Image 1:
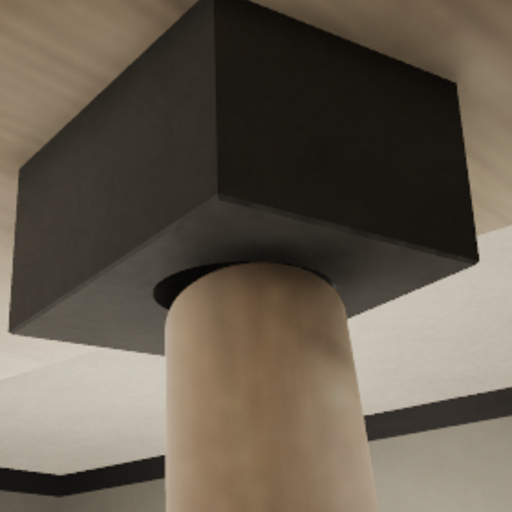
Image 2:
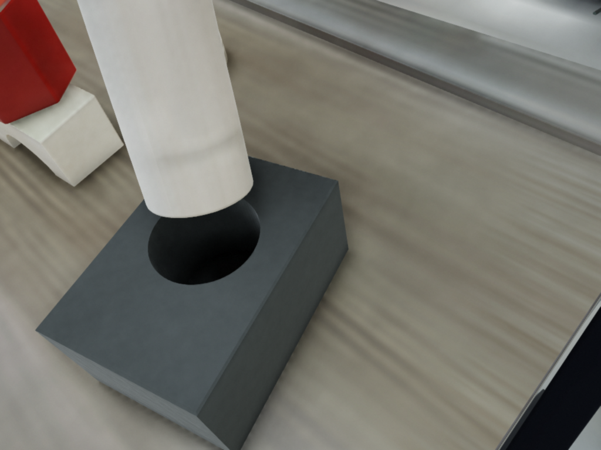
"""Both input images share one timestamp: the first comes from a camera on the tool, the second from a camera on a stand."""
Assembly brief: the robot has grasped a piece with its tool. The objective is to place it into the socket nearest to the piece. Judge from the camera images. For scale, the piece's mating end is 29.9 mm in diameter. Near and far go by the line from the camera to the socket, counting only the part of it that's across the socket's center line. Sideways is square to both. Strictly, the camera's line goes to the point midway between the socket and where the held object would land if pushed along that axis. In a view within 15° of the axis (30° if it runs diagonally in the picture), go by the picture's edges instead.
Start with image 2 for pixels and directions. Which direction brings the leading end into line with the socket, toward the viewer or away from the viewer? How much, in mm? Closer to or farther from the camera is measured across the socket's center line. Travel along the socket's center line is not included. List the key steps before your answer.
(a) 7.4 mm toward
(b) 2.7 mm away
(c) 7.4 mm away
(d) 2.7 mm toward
Image 2: leading end at (200, 193), socket at (203, 235)
Image 1: leading end at (256, 321), socket at (244, 293)
Let g be the gap along the axis, d the offset away from image 2's camera, and s the offset to the right in image 2
s ≈ 4.4 mm
In image 2 it looks 10.7 mm out along the axis: 0.66 g + 0.75 d - 0.02 s = 10.7
In image 1 it looks 4.7 mm out along the axis: 0.94 g - 0.31 d - 0.11 s = 4.7
Solving: g = 8.0 mm, d = 7.4 mm
Final answer: a

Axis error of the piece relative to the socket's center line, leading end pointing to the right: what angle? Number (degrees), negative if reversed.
-10

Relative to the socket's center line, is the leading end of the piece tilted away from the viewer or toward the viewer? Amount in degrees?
Toward, 21 degrees

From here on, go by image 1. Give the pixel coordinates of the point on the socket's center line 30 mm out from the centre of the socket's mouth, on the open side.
(250, 467)

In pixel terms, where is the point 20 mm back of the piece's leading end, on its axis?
(266, 423)

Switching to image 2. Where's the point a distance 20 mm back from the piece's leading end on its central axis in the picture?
(181, 123)

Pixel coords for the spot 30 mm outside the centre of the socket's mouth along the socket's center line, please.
(164, 159)

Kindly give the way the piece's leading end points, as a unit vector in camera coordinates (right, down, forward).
[0.15, 0.86, 0.48]

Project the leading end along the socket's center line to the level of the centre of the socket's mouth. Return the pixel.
(209, 211)

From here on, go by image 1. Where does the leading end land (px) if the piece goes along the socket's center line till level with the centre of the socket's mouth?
(254, 276)

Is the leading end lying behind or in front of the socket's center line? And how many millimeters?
In front, 8.4 mm

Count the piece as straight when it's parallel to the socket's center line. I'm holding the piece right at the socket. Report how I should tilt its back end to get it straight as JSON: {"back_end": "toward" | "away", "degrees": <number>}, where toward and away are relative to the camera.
{"back_end": "away", "degrees": 23}

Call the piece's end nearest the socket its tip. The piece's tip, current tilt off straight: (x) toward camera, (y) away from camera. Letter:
y
